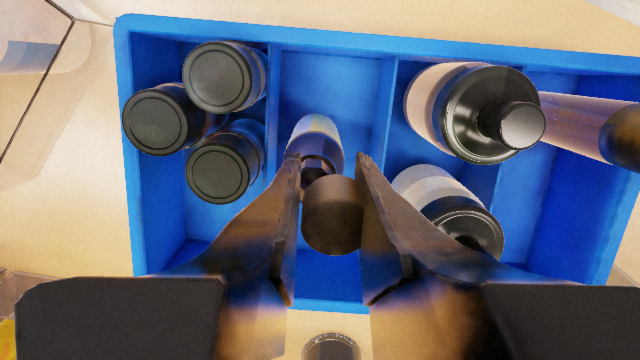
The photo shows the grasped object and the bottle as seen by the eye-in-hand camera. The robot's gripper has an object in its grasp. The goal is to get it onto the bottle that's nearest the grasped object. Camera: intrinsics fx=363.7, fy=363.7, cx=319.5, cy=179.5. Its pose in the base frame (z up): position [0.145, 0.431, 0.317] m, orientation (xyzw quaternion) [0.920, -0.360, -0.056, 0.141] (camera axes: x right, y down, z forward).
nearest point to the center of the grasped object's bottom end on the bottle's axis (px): (311, 205)
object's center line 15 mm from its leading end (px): (336, 223)
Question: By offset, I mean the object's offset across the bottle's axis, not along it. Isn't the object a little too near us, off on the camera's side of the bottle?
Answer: Yes
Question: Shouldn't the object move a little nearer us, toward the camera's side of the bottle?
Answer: No
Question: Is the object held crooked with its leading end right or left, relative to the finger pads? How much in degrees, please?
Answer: left, 1 degree
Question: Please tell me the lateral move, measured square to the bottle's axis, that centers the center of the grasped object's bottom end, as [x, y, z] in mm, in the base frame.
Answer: [-8.3, 5.7, 0.0]
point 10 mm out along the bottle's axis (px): (311, 194)
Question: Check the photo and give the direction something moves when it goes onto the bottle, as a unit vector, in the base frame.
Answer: [0.00, 0.00, -1.00]
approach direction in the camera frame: [0.00, -0.30, 0.95]
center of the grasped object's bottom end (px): (334, 201)
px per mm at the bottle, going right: 2.1
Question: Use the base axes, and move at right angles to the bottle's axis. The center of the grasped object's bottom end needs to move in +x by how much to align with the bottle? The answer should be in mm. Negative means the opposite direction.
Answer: -8.3
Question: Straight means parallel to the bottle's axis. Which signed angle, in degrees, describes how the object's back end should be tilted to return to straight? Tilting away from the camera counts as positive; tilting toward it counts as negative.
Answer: -13°
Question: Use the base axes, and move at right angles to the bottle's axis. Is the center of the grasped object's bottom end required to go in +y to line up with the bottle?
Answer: yes
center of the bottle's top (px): (312, 187)
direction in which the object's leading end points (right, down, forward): [0.00, -0.50, 0.86]
